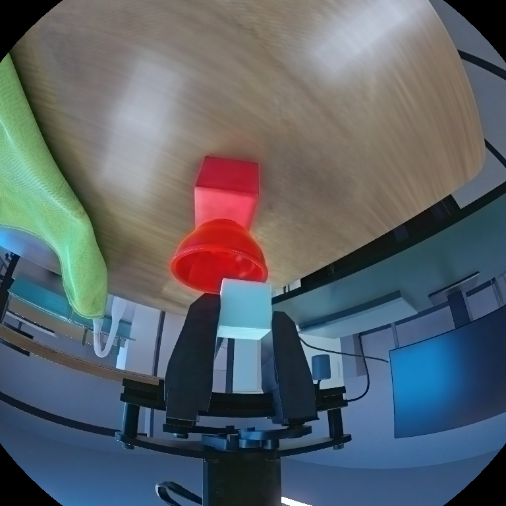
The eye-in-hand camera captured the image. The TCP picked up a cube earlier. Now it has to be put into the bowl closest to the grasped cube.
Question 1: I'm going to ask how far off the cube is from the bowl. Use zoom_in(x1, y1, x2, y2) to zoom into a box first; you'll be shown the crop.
zoom_in(150, 190, 340, 380)
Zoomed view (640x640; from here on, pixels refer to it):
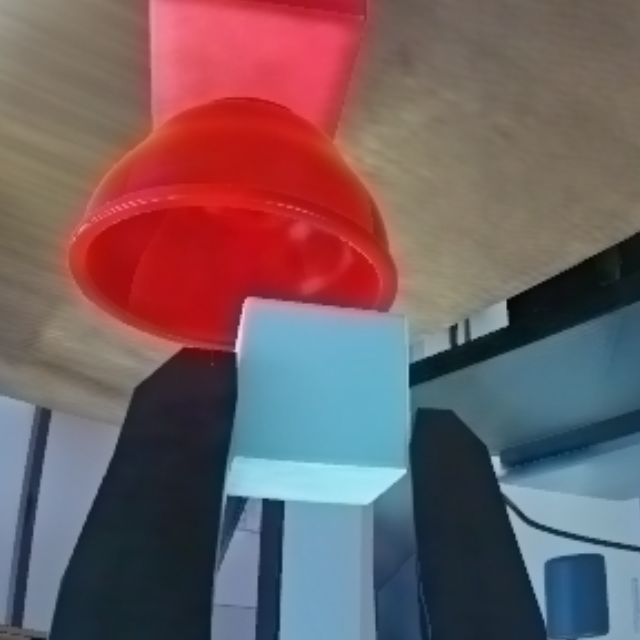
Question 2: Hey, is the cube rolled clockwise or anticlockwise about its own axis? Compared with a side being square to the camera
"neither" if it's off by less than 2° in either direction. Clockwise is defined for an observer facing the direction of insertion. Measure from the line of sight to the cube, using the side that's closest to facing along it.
clockwise
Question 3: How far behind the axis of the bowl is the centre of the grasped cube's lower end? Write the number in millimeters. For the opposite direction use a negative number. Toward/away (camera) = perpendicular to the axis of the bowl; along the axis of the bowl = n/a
9.5
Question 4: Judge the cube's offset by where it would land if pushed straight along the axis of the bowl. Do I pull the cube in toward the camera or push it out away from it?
Pull it in toward the camera, 9.5 mm.
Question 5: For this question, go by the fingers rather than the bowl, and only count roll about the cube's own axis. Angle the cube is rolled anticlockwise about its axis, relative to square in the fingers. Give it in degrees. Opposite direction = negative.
-1.7
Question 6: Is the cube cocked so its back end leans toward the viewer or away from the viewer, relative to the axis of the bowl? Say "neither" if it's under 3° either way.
neither
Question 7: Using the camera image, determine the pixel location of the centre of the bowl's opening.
[231, 290]
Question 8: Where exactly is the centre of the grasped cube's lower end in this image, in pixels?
[314, 337]
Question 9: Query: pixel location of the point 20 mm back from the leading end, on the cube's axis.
[309, 464]
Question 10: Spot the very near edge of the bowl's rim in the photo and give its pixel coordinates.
[227, 207]
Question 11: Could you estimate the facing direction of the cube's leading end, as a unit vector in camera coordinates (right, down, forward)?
[0.01, -0.83, 0.56]
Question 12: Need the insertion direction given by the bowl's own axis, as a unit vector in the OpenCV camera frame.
[0.01, -0.83, 0.55]
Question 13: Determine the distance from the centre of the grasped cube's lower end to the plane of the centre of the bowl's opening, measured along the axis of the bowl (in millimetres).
2.2 mm
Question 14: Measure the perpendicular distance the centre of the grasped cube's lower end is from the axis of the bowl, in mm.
15.8 mm
